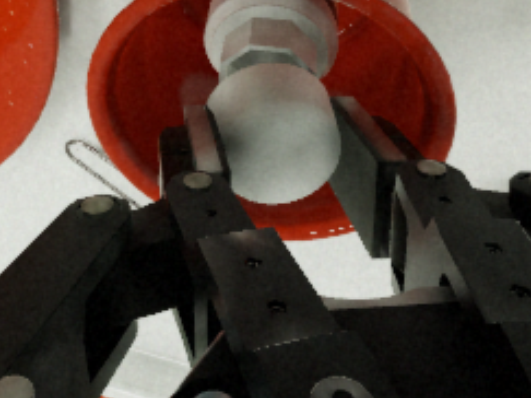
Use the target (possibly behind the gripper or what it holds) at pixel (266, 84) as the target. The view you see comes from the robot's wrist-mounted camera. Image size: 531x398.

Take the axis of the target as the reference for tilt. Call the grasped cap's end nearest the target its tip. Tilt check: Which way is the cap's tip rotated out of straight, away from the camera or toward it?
The tip is rotated 6.7° away from the camera.
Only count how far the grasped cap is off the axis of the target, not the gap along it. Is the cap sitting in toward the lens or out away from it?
out
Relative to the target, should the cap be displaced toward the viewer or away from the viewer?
Toward the viewer
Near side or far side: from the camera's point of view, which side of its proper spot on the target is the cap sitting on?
Far side
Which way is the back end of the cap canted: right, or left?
It's canted right.
